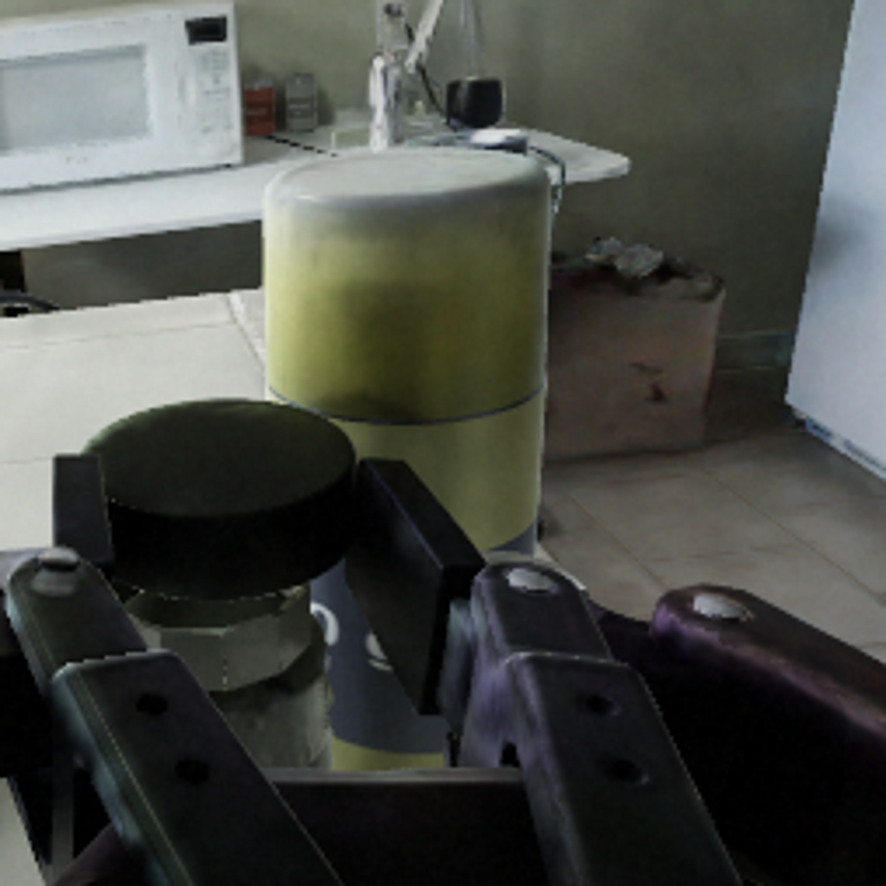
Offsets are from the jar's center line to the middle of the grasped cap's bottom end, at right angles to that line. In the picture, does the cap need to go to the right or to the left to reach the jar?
It needs to go to the left.
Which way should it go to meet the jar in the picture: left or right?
Left
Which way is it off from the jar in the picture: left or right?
Right
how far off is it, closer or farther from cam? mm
closer, 8.7 mm
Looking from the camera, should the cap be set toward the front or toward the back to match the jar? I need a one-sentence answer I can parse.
It should be set toward the back.
